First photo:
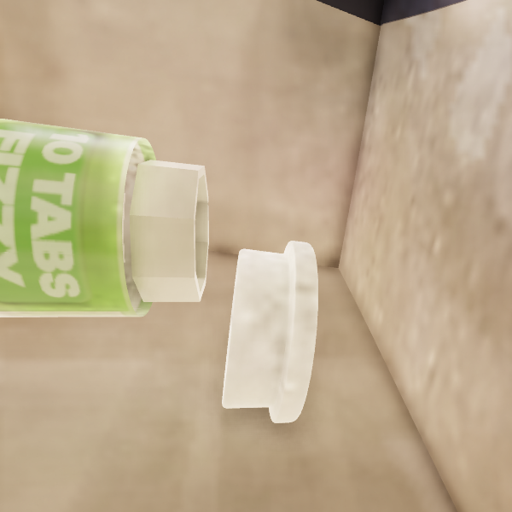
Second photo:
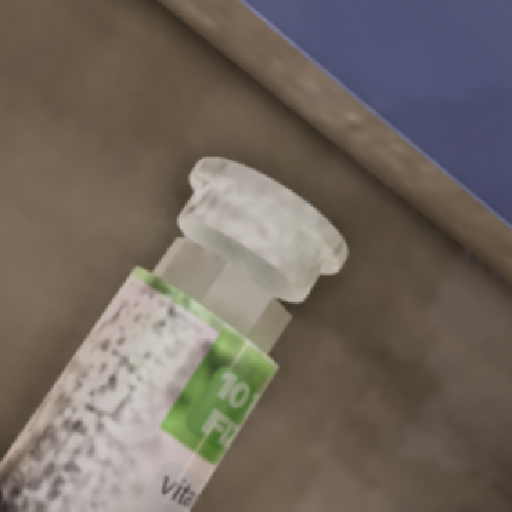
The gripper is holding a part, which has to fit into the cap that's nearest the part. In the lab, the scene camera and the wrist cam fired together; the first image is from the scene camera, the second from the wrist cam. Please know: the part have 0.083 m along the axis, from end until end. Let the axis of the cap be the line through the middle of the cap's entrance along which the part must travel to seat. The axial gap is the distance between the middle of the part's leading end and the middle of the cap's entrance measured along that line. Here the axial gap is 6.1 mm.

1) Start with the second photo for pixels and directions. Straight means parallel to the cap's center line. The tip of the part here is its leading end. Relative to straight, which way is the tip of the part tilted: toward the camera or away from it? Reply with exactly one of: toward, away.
toward

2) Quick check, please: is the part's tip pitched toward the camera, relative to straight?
Yes

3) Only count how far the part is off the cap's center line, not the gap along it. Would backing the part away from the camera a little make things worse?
No

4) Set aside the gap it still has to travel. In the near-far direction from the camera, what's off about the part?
It's too near the camera.

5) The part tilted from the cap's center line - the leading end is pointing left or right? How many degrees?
Right, 2°

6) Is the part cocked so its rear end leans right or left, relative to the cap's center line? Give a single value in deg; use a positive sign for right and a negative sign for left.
-2
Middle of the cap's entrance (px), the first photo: (231, 326)
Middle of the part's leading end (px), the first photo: (202, 232)
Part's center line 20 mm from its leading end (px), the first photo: (56, 225)
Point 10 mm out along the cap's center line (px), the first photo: (167, 324)
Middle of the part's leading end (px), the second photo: (233, 275)
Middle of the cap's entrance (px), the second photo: (239, 260)
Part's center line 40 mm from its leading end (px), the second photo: (91, 486)
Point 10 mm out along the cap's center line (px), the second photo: (210, 305)
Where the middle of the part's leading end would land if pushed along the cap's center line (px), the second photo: (252, 245)
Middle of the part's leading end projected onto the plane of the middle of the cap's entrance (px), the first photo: (241, 237)
